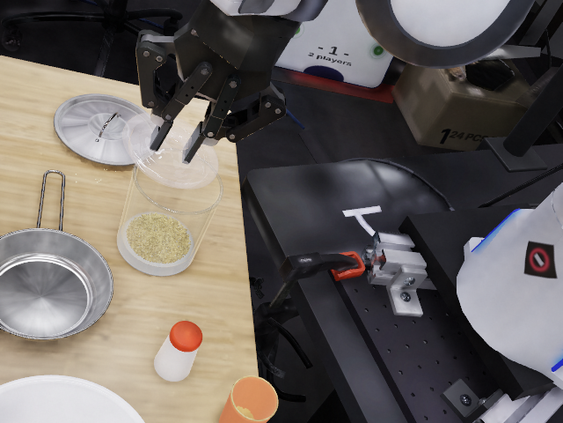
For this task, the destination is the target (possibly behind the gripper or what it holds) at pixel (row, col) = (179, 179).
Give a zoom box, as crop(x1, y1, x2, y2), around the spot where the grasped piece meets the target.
crop(70, 40, 260, 230)
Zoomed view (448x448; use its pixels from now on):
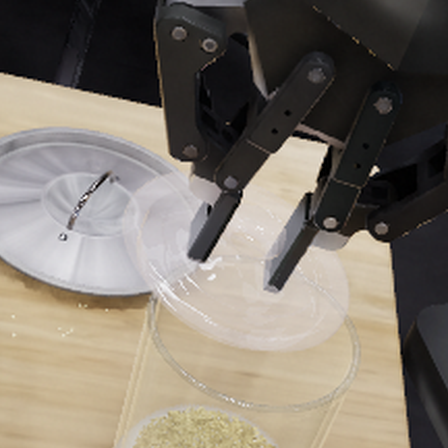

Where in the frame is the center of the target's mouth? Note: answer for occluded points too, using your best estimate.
[256, 329]

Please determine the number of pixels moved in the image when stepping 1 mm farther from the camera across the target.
1.7

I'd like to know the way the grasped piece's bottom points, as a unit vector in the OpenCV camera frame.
[-0.49, 0.63, 0.60]

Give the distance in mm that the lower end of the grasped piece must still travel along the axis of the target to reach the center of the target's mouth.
17.8 mm

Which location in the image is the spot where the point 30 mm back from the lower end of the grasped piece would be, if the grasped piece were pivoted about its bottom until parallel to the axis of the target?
[246, 221]

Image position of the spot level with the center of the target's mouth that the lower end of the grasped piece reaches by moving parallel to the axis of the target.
[217, 311]

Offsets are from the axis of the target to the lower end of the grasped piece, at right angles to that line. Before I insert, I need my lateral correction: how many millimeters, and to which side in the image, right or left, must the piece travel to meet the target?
16.8 mm, right

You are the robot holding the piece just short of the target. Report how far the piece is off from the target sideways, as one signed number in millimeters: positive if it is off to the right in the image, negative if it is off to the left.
-16.8 mm

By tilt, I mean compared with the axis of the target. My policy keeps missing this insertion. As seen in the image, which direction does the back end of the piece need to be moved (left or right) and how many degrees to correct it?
Left, 9.1 degrees

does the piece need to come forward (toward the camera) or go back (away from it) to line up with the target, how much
forward, 2.7 mm

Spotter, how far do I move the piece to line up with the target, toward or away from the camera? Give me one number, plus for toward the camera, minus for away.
+2.7 mm

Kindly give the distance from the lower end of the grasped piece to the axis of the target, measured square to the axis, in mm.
17.0 mm
